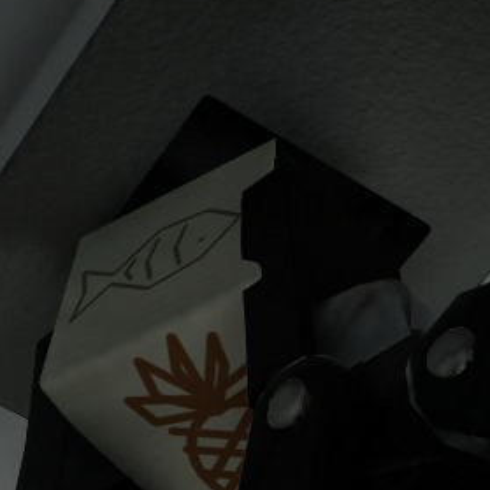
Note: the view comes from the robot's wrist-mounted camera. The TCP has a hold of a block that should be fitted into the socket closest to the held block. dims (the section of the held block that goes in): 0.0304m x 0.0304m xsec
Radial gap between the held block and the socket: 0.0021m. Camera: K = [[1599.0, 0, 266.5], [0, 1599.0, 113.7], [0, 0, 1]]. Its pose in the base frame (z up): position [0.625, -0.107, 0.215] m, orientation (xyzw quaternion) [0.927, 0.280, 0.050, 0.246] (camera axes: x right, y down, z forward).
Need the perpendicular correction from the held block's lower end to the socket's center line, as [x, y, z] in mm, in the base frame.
[-0.2, 2.4, 0.0]

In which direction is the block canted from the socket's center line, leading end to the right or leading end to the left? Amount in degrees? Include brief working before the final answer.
Leading end at (239, 273)
30 mm back along its center line: (220, 422)
If it were straight, that would be at (223, 425)
The difference has a component of 3.2 px to the left
At about 8.84 px/mm, that's 3.2 / 8.84 = 0.4 mm
Its back end leans asin(0.4 / 30) = 1° that way, so its leading end points to the right
=> 1° right

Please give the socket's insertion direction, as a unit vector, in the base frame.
[0.00, 0.00, -1.00]

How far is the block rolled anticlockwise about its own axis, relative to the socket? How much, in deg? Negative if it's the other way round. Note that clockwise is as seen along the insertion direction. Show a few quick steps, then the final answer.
Across its leading end, its midline runs from (142, 321) to (340, 224)
Matched to the socket, that would run from (178, 351) to (304, 191)
So it's rolled about 25° clockwise
=> -25

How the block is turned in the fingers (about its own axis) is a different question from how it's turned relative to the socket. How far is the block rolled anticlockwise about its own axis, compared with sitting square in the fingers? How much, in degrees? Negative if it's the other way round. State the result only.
-8

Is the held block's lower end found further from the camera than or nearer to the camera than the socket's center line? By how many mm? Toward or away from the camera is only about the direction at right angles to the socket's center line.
2.2 mm further

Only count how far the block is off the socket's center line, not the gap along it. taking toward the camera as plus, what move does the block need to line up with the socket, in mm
+2.2 mm

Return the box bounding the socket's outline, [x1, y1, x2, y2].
[67, 92, 435, 402]

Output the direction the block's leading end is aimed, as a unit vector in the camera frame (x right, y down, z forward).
[0.06, -0.47, 0.88]

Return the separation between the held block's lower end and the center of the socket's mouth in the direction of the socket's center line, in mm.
1.1

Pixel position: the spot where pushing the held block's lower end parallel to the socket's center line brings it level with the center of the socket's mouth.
(239, 269)

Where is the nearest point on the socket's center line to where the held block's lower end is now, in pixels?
(247, 260)
